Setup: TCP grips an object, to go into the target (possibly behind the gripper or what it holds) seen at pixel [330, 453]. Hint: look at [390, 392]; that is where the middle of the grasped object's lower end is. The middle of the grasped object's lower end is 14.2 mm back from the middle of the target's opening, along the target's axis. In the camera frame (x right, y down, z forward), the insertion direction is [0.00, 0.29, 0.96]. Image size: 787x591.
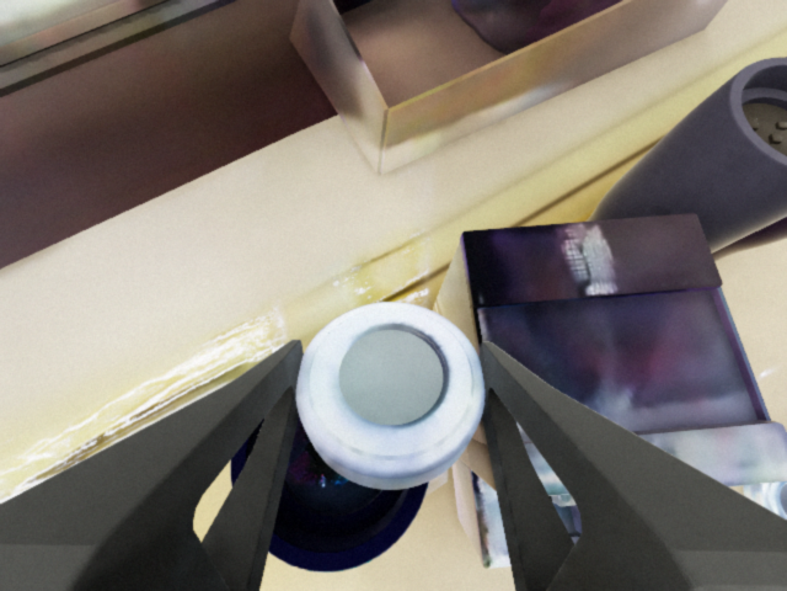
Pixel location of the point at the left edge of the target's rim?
[246, 453]

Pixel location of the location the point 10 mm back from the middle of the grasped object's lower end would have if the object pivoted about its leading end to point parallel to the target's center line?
[390, 392]

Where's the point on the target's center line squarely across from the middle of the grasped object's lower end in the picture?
[323, 459]

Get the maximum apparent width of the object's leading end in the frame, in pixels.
175

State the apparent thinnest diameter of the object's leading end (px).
166

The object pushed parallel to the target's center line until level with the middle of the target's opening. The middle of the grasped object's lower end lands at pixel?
[391, 393]

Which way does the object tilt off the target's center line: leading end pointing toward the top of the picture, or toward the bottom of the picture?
Down

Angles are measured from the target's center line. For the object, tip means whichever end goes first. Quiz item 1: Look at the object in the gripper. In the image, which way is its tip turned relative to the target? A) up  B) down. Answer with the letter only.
B

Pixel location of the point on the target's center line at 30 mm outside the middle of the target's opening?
[312, 468]

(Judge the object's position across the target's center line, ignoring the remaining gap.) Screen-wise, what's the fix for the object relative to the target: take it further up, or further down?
Take it further down on the screen.

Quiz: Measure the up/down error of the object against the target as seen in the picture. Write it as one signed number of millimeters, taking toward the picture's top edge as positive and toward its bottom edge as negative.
+21 mm

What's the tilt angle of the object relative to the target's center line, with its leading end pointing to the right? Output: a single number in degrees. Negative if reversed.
-1

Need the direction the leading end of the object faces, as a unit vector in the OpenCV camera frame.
[-0.01, 0.65, 0.76]
